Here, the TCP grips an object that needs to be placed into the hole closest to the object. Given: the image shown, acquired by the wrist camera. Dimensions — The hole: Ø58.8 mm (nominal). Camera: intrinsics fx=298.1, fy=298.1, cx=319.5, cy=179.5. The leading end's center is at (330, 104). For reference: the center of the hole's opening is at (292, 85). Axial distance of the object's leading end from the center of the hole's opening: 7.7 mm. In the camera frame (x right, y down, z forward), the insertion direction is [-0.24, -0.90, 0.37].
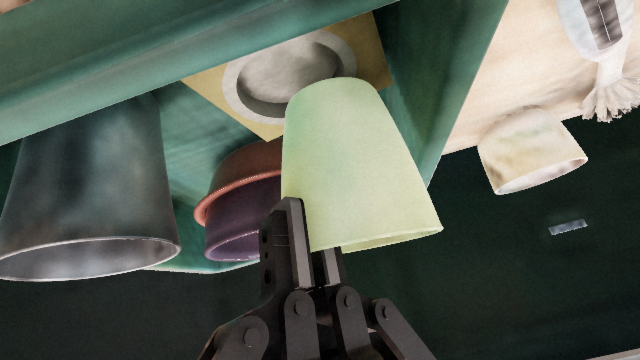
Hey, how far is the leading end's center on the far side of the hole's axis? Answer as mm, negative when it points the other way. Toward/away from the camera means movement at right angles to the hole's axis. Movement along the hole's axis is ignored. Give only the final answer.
+16.4

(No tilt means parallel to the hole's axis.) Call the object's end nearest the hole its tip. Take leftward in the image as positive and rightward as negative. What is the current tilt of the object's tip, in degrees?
-4°

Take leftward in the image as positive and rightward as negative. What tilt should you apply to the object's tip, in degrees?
4°

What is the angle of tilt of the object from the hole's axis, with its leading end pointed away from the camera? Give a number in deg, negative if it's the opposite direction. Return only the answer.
-5

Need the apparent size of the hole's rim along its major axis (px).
109

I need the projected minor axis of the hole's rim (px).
75

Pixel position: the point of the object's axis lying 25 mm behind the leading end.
(339, 143)

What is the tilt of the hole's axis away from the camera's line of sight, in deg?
50

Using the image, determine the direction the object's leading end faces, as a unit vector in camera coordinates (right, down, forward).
[-0.18, -0.94, 0.29]

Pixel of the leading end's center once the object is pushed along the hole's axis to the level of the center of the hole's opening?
(327, 94)

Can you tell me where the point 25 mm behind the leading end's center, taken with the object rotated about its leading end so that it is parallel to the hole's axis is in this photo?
(342, 141)
